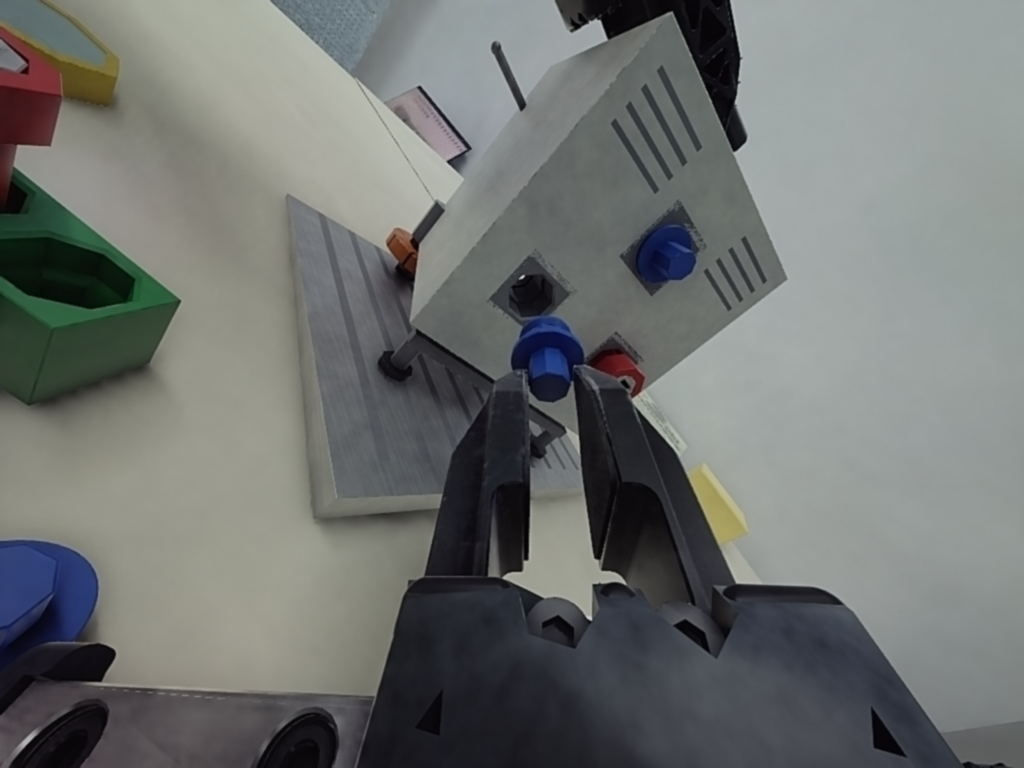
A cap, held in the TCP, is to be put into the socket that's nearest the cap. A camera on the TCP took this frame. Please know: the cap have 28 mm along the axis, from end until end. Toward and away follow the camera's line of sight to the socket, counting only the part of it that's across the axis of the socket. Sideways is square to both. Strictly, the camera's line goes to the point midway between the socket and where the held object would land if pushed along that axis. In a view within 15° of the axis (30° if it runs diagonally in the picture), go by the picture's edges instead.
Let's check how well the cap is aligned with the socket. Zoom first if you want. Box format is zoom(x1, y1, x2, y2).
zoom(450, 240, 650, 440)
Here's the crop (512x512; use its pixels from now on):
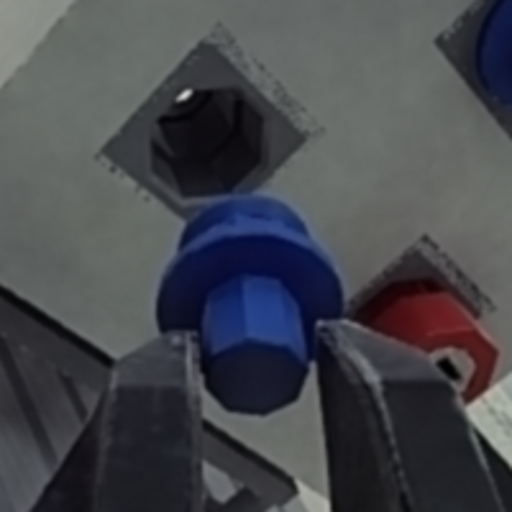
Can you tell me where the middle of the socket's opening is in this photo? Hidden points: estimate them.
x=209, y=147
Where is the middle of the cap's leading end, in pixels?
x=243, y=246
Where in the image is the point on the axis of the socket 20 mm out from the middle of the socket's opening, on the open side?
x=238, y=202
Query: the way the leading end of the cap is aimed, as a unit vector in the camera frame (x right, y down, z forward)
[0.02, -0.64, 0.77]
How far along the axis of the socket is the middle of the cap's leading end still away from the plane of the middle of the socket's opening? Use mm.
32 mm
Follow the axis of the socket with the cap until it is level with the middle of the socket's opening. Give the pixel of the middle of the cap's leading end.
x=194, y=149
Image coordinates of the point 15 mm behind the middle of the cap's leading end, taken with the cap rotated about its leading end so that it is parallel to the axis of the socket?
x=273, y=306
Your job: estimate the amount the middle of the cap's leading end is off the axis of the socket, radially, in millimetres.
2
